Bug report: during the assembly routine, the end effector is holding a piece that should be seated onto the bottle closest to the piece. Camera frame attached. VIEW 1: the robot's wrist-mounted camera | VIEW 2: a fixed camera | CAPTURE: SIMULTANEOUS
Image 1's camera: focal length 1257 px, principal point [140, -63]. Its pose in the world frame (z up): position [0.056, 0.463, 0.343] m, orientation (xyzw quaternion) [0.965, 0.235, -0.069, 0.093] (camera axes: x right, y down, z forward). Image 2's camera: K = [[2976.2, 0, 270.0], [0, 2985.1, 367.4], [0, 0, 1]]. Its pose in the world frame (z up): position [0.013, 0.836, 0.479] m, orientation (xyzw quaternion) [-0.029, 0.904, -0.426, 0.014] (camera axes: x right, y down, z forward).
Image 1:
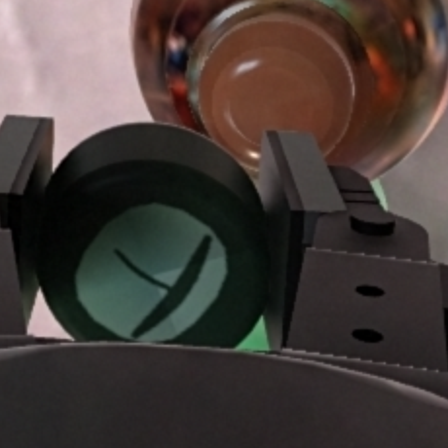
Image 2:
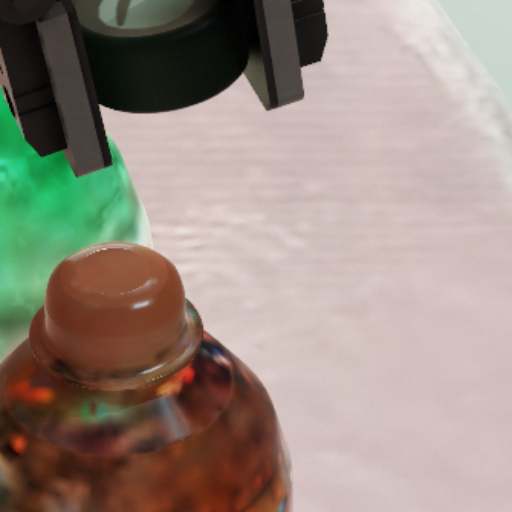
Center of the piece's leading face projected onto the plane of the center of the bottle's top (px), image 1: [189, 138]
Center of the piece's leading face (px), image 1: [153, 217]

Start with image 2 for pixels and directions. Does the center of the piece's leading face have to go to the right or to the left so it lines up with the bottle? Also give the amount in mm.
Left, 10.7 mm

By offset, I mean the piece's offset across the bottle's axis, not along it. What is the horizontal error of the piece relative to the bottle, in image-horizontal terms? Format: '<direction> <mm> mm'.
right 10.7 mm
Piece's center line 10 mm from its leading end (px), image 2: [155, 25]
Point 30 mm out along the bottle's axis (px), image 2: [108, 137]
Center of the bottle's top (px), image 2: [113, 270]

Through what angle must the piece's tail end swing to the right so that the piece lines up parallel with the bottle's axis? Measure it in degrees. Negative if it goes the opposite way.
10
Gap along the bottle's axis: 36.4 mm
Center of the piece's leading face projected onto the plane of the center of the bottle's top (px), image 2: [170, 235]
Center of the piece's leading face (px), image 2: [165, 73]

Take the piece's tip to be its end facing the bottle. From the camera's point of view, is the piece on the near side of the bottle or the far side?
The far side.

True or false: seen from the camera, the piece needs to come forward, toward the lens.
True
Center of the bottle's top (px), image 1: [271, 107]

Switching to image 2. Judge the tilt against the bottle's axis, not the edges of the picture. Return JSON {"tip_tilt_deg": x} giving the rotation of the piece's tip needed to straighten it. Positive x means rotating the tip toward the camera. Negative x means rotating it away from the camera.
{"tip_tilt_deg": -3}

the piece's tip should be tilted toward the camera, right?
no
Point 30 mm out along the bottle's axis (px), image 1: [255, 166]

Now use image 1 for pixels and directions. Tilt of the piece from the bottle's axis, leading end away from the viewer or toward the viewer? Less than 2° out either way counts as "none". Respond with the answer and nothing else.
Toward

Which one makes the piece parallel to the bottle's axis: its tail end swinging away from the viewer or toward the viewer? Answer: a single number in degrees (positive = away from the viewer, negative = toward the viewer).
-3
